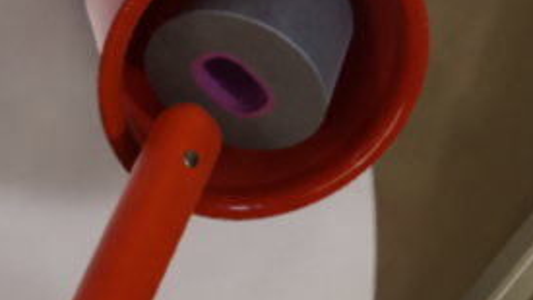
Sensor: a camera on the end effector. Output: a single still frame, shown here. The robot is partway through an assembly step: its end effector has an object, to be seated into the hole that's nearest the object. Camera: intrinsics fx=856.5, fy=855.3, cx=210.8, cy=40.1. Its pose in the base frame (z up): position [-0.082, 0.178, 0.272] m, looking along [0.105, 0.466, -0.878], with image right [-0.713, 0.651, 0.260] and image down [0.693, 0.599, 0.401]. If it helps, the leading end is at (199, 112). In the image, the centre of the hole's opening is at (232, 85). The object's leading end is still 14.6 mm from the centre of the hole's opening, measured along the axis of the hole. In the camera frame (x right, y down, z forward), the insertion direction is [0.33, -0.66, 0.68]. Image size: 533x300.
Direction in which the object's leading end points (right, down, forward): [0.32, -0.67, 0.67]
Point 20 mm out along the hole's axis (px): (207, 139)
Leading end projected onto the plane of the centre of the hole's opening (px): (217, 74)
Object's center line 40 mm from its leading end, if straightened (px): (140, 236)

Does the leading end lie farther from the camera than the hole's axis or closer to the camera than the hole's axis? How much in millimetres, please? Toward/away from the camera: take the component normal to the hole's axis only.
Closer, 1.9 mm

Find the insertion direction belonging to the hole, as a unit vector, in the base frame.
[-0.62, 0.14, -0.77]

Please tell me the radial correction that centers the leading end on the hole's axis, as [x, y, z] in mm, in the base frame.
[-0.5, 5.2, 1.3]

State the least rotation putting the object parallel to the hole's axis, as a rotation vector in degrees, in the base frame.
[1, 0, 0]
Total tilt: 1°
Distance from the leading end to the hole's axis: 5.4 mm
